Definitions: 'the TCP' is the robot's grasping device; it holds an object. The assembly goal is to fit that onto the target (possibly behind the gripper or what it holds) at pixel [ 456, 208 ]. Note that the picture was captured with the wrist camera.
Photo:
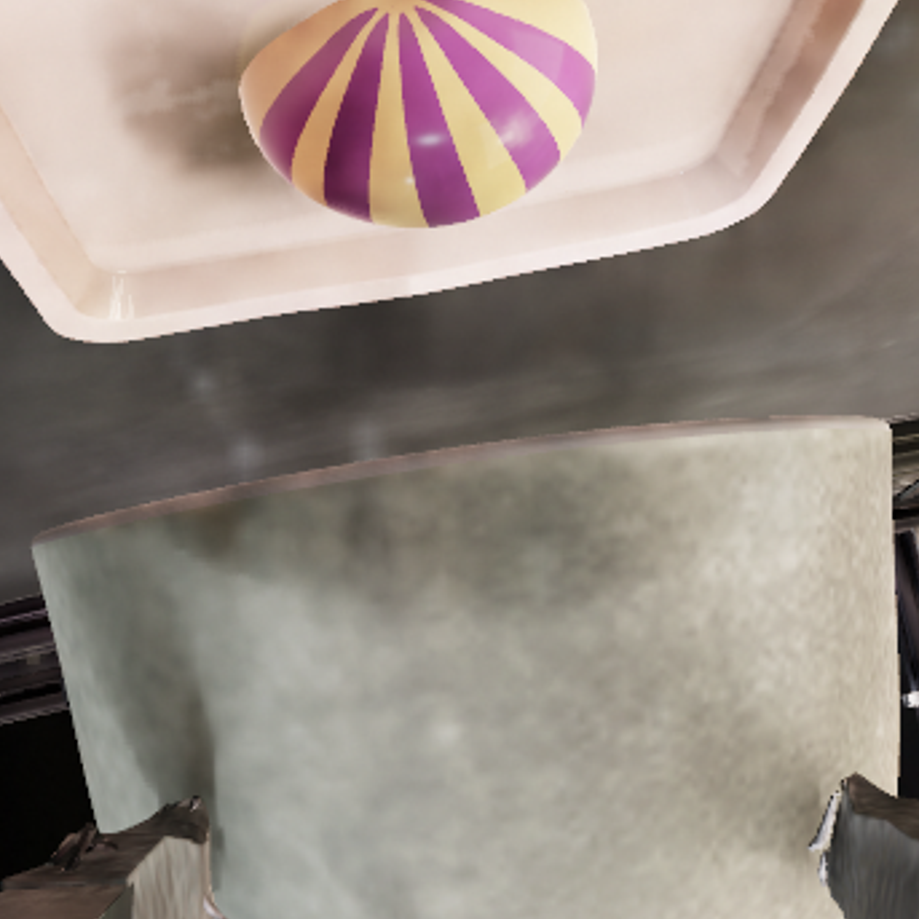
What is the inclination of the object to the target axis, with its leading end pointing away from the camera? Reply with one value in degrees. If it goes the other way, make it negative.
-12
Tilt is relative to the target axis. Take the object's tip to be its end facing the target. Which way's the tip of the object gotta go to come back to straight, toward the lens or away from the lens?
Away
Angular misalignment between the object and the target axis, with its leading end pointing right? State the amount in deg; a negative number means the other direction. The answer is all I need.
6
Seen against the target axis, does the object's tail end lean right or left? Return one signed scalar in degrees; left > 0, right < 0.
6
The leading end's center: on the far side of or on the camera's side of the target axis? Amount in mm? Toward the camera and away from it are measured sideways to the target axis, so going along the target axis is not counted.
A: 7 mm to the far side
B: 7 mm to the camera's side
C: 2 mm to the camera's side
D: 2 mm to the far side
D
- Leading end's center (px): [463, 469]
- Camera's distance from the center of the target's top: 21.1 cm
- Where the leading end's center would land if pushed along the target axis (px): [406, 226]
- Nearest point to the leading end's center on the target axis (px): [516, 452]
